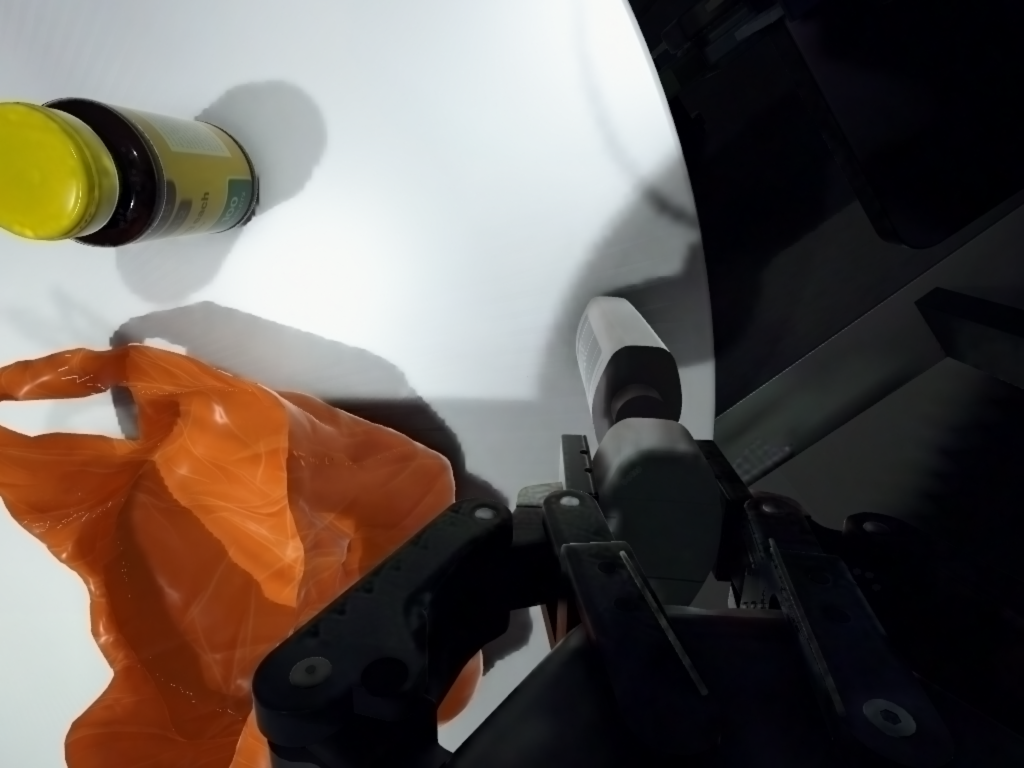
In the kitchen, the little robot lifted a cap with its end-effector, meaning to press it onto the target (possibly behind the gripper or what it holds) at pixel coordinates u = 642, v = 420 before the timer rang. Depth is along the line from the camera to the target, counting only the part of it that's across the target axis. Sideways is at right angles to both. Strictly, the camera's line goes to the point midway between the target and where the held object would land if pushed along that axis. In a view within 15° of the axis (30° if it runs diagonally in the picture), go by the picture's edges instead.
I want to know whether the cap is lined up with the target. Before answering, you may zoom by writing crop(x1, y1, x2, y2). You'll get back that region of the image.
crop(560, 360, 820, 620)
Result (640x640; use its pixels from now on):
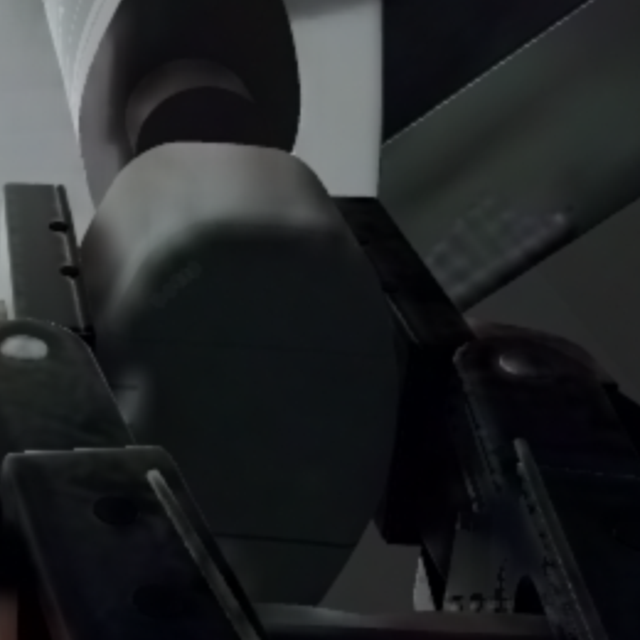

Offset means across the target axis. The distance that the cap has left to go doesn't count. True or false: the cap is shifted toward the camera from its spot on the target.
False

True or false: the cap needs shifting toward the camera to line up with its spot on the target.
True

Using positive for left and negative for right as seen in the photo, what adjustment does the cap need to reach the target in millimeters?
-8 mm

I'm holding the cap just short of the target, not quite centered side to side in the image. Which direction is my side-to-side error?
Leftward.
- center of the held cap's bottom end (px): (199, 336)
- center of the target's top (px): (203, 148)
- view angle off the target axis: 24°
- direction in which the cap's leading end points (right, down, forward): [0.04, -0.31, 0.95]
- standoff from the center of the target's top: 42 mm
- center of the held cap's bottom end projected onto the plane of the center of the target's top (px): (148, 180)
